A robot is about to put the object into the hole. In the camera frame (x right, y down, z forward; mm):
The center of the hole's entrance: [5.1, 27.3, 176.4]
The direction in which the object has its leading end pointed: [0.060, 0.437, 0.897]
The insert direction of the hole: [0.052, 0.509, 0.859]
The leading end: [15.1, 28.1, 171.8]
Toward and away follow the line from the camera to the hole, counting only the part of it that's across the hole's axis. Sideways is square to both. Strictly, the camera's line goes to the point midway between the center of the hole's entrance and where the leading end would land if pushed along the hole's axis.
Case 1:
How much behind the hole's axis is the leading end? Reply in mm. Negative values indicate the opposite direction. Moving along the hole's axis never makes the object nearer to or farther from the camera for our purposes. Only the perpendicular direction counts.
-2.9
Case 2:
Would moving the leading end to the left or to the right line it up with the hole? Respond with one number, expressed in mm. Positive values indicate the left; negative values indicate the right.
10.2
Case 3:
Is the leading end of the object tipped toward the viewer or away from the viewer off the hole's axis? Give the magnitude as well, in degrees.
Away, 5°
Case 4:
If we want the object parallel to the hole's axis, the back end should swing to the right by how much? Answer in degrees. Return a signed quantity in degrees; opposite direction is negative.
0
